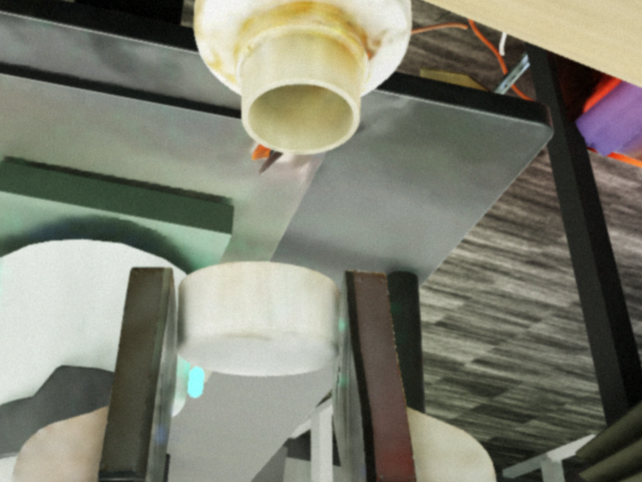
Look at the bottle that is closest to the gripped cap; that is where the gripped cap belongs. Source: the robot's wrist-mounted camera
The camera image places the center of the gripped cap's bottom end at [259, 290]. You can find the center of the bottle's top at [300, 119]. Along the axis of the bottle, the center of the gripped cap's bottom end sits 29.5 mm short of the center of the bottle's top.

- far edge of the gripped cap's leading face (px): [259, 316]
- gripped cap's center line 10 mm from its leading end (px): [257, 348]
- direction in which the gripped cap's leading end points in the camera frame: [0.02, -0.88, 0.47]
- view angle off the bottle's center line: 51 degrees
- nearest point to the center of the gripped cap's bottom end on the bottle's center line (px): [299, 263]
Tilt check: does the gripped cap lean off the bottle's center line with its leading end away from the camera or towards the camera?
towards
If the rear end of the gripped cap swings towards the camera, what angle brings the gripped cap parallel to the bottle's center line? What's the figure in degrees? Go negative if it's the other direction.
8
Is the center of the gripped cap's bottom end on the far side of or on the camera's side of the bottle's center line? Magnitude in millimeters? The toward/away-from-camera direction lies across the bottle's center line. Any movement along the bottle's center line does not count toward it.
9 mm to the far side
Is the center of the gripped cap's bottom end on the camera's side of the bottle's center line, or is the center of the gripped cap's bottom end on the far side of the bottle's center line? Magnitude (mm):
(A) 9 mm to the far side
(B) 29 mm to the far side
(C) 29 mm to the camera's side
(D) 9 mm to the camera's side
A
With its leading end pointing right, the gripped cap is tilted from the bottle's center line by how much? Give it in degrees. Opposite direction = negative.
-1
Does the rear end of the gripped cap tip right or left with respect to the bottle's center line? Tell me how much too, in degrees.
1 degree right
